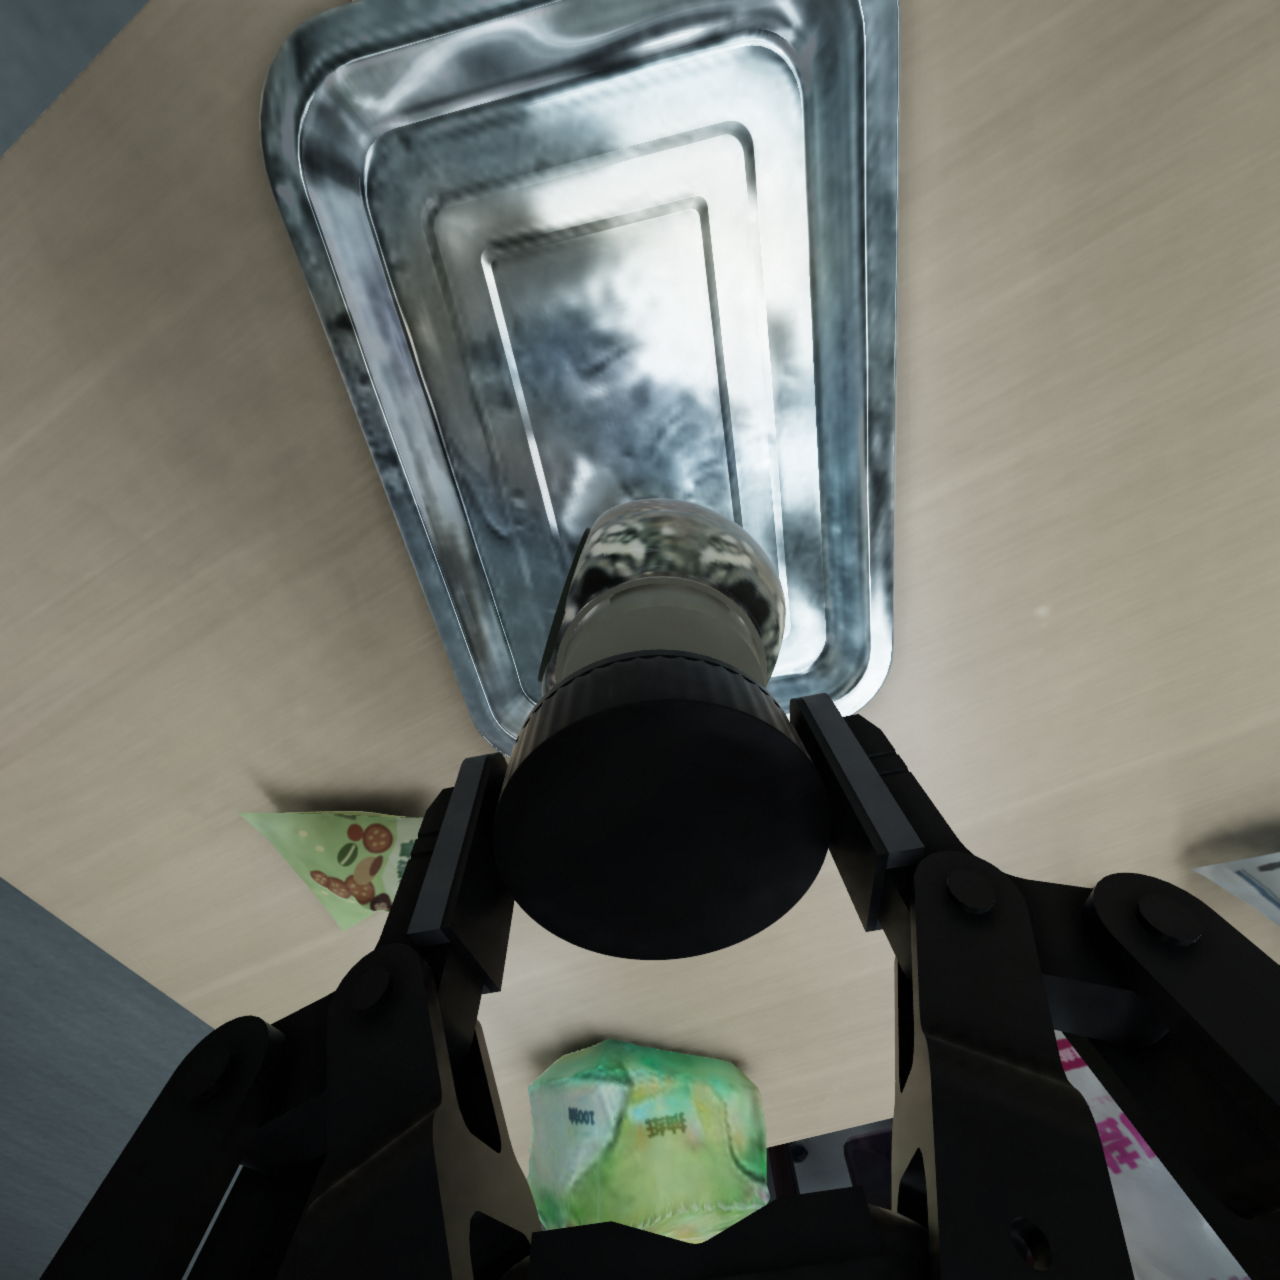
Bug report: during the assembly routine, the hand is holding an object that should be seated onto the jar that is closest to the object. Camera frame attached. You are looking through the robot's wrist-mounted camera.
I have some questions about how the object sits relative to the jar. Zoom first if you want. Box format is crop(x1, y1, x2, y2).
crop(400, 470, 810, 880)
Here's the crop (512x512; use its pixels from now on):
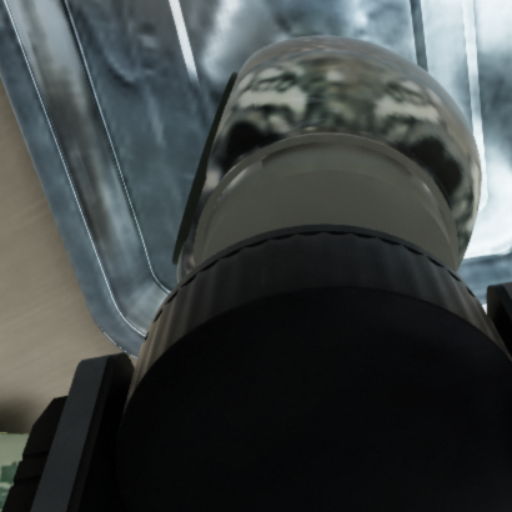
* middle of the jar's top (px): (327, 291)
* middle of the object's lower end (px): (319, 386)
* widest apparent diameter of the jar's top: 255 px
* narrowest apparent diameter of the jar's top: 223 px
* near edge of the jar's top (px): (324, 168)
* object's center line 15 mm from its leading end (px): (325, 448)
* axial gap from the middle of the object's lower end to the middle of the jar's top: 26 mm
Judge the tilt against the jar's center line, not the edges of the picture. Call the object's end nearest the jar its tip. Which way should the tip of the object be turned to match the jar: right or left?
Right
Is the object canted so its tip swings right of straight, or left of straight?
Left
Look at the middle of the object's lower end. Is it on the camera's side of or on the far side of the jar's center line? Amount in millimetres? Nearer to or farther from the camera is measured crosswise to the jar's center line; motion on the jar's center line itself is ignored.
far side, 4 mm
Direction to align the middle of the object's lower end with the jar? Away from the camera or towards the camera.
towards
